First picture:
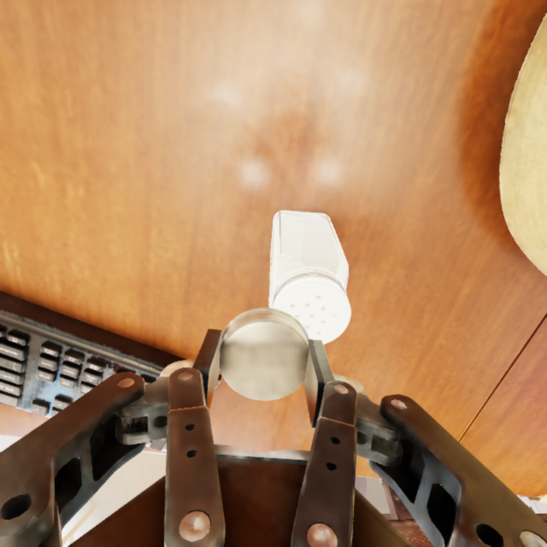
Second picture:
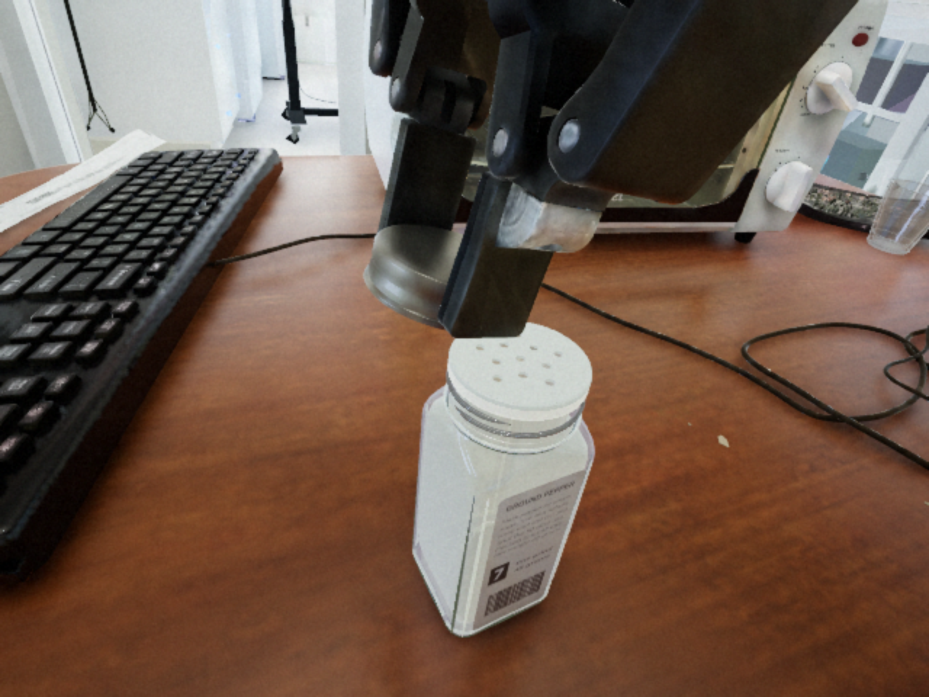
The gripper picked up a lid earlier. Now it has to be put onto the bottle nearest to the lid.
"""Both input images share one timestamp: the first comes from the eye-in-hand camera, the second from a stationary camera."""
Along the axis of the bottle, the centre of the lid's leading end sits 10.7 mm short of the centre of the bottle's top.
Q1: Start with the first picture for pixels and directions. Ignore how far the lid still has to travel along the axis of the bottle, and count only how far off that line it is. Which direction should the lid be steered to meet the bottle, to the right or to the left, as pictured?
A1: It should be steered to the right.
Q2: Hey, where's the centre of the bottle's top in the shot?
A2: [311, 316]
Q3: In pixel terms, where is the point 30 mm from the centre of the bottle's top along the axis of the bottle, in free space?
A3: [318, 357]
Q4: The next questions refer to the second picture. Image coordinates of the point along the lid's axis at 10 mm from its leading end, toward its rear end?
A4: [452, 260]
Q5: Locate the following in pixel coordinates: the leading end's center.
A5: [442, 293]
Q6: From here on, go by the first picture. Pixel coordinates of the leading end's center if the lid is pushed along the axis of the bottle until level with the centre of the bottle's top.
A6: [265, 335]
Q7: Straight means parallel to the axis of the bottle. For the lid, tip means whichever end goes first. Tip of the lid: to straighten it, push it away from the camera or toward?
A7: Toward
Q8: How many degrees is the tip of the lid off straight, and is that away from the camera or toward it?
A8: 12.3°, away from the camera
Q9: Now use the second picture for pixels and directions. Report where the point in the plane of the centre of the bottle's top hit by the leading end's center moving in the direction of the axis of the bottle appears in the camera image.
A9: [440, 325]
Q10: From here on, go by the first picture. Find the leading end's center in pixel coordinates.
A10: [265, 349]
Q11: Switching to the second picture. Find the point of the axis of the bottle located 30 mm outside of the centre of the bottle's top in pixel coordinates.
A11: [540, 259]
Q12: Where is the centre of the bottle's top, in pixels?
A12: [520, 358]
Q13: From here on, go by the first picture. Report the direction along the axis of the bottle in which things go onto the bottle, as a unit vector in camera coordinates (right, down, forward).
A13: [0.01, -0.48, 0.88]
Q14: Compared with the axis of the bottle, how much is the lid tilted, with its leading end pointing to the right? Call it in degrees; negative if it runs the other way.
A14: -1.1
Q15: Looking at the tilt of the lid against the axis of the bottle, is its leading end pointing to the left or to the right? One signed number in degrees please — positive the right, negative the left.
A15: -1.1
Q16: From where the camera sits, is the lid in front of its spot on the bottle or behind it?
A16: behind
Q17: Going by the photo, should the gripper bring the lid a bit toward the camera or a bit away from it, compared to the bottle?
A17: A bit toward the camera, 10.8 mm.
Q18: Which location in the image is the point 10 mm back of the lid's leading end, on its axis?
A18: [264, 359]
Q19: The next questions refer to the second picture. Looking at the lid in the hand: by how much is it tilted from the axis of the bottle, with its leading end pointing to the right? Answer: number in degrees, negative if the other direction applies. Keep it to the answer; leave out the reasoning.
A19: -9.9
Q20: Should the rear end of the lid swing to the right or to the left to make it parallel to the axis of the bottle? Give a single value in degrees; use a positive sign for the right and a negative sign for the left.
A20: -9.9
